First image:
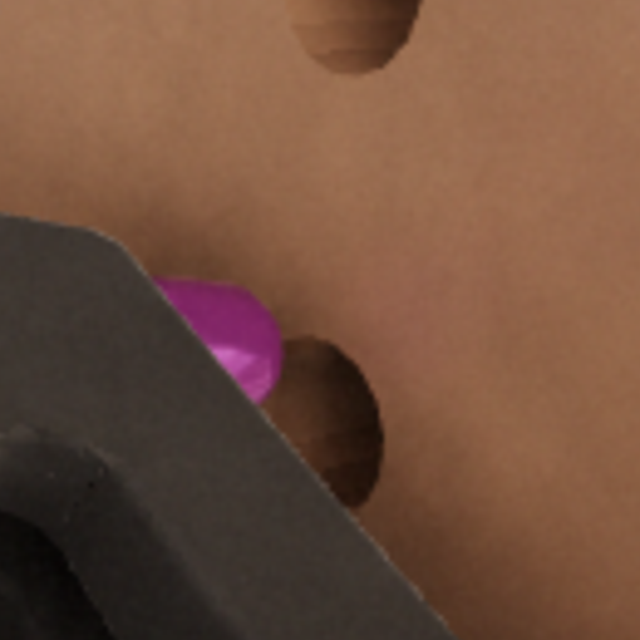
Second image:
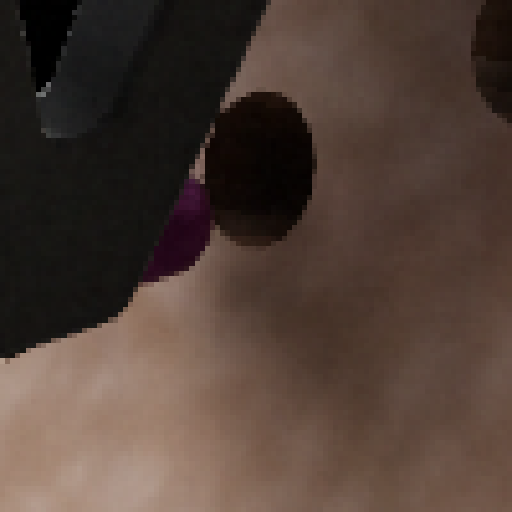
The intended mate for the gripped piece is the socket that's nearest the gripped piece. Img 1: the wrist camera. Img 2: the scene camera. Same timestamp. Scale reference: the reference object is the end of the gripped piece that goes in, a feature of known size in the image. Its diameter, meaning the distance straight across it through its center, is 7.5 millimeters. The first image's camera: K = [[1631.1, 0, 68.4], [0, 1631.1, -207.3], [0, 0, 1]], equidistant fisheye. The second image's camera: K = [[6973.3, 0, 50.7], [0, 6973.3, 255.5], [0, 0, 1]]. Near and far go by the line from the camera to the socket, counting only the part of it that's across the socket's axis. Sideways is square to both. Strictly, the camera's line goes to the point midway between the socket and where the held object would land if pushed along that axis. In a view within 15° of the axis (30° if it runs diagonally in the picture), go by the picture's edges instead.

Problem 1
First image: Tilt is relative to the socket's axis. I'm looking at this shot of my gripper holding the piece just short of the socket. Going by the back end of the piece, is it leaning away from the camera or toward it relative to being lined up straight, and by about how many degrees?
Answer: Away from the camera, 7°
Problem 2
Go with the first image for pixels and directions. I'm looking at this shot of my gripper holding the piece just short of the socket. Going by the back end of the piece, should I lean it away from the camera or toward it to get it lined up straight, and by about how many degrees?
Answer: Toward the camera, 7°
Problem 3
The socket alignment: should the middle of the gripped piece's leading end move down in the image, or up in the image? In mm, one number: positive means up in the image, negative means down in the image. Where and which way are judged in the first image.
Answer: -4.5
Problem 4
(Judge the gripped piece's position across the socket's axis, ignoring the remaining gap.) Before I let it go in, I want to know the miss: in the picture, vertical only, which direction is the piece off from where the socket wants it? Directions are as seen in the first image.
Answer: Up
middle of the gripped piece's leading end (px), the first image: (254, 353)
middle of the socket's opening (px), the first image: (314, 428)
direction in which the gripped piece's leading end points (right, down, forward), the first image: [0.89, 0.17, 0.42]
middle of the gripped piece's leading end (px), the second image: (185, 214)
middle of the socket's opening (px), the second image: (258, 169)
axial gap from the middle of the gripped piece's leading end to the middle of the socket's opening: 2.9 mm
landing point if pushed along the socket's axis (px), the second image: (217, 218)
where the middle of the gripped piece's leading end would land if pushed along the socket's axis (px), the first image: (296, 345)
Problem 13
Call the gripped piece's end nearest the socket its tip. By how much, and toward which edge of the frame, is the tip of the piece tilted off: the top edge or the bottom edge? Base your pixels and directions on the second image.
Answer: 12° toward the top edge
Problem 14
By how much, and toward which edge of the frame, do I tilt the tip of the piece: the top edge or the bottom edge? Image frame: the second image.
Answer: 12° toward the bottom edge
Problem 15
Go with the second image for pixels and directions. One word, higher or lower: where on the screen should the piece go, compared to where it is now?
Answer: higher
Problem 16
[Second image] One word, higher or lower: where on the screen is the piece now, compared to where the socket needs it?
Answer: lower
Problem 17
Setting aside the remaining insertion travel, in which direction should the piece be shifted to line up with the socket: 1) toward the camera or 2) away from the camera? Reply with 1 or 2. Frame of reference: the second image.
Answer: 1
